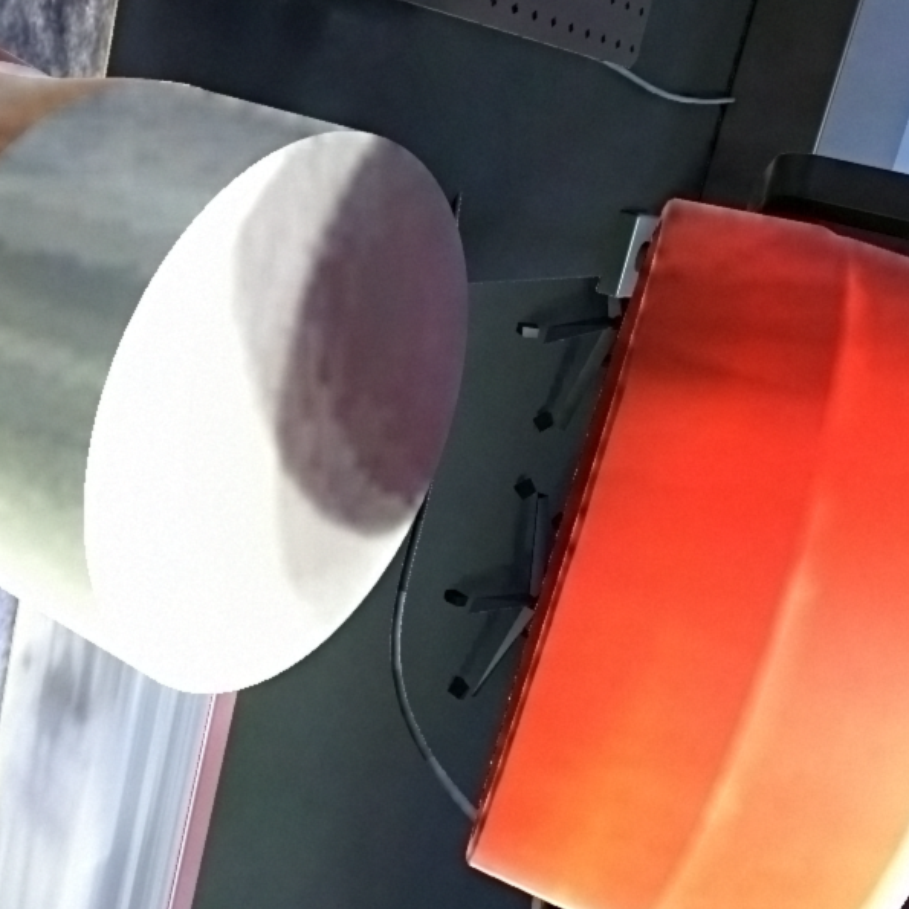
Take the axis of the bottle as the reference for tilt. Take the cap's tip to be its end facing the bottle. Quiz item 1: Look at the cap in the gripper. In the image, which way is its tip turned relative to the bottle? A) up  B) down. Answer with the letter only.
B

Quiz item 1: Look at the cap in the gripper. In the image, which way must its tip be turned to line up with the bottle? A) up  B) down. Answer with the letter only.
A

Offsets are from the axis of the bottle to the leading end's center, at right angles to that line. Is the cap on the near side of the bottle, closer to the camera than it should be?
No

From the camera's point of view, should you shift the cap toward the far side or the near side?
The near side

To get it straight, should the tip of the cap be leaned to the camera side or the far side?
Lean it 20° to the far side.

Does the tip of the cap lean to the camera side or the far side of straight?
It leans to the camera side, by 20°.

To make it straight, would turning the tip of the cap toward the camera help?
No
